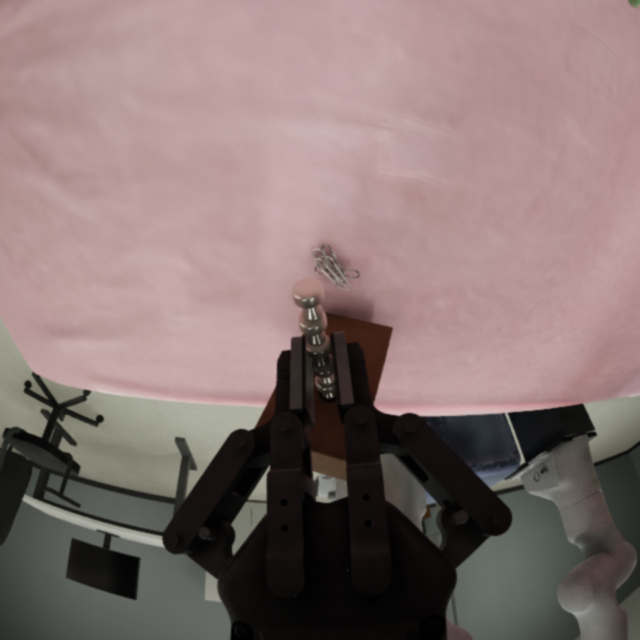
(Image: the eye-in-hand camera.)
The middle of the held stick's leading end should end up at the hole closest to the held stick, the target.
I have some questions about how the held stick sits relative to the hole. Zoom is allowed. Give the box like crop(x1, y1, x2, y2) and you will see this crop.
crop(290, 340, 390, 440)
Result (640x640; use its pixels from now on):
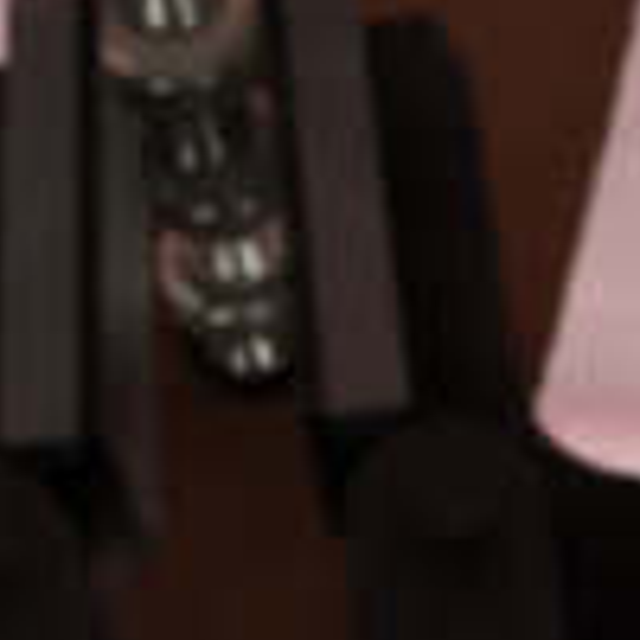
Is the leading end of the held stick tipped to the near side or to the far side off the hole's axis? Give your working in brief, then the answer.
Leading end at (253, 341)
30 mm back along its center line: (207, 162)
If it were straight, that would be at (259, 129)
The difference has a component of 30.9 px to the near side
At about 10.19 px/mm, that's 30.9 / 10.19 = 3.0 mm
Its tail end leans asin(3.0 / 30) = 6° that way, so its leading end points to the far side
Answer: Far side
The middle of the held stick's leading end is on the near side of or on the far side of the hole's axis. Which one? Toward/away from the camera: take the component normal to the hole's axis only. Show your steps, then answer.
Leading end at (253, 341), hole at (258, 332)
Gap along the axis ≈ 5.3 mm
Pushed straight in, it lands at (251, 372)
Its miss has a component of 40.1 px to the near side
Scale that way ≈ 9.17 px/mm
Offset = 40.1 / 9.17 = 4.4 mm
Answer: Near side
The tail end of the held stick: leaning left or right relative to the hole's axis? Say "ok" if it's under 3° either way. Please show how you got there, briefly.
Leading end at (253, 341)
30 mm back along its center line: (207, 162)
If it were straight, that would be at (259, 129)
The difference has a component of 50.9 px left
At about 13.04 px/mm, that's 50.9 / 13.04 = 3.9 mm
Its tail end leans asin(3.9 / 30) = 7° that way, so its leading end points right
Answer: Left
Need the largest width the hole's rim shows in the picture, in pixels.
153 px
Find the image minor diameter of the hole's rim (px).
126 px
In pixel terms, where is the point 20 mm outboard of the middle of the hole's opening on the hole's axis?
(263, 202)
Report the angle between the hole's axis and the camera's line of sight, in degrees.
33°
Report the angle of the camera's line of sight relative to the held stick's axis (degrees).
28°
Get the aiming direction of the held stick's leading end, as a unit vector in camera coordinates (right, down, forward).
[0.14, 0.64, 0.75]
